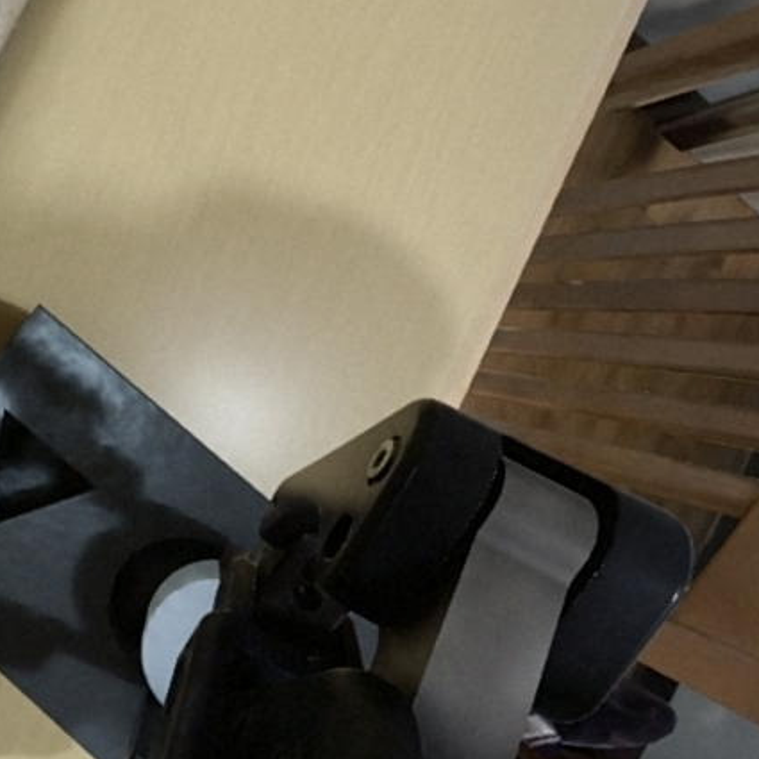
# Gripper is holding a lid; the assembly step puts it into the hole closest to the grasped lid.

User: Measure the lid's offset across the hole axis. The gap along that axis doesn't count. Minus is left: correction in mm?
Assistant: -11 mm
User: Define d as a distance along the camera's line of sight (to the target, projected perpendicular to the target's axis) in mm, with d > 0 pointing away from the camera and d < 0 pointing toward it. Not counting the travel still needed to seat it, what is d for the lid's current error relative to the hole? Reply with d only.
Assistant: 4
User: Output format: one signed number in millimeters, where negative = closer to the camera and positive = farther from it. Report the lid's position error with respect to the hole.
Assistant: 4
